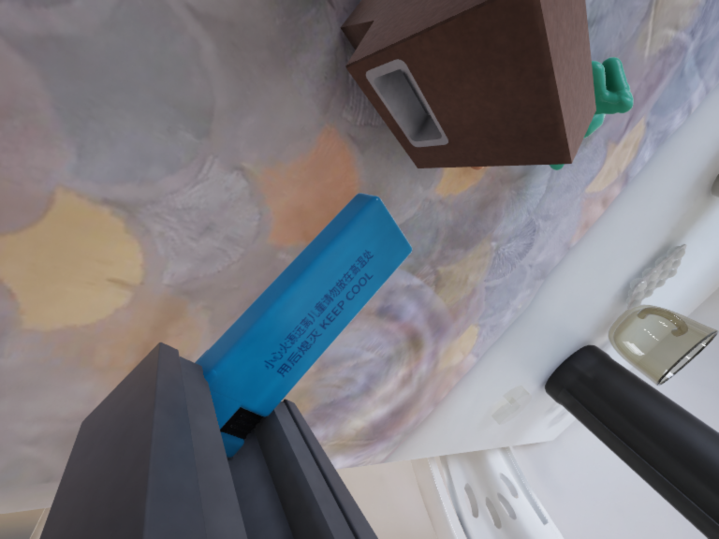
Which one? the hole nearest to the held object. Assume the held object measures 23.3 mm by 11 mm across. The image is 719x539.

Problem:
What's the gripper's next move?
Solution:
Swing the held object's back end 13° right, pivoting on its leading end. Roll it 3° clockwise, as seen from its back end. Shift the held object 10.8 mm left and 5.5 mm towards the camera. Then slide it straight in.
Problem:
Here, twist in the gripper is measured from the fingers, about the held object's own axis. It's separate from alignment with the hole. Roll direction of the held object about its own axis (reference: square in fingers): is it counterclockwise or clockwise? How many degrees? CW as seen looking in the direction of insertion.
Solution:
Counterclockwise, 2°
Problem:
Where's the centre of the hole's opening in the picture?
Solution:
(408, 110)
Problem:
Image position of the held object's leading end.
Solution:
(388, 220)
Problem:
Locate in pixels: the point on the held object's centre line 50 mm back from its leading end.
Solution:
(271, 348)
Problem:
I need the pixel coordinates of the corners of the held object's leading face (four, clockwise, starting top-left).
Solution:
(358, 189), (380, 194), (416, 250), (394, 241)
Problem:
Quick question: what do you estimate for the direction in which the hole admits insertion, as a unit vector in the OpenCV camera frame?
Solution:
[0.48, -0.87, 0.14]
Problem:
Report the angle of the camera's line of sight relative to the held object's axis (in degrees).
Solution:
70°
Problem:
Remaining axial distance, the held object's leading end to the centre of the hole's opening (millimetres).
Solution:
31.1 mm
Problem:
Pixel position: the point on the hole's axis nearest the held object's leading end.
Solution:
(359, 197)
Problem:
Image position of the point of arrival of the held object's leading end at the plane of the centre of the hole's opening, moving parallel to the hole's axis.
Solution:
(433, 138)
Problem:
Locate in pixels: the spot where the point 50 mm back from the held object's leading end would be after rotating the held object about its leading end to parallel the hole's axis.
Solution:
(304, 372)
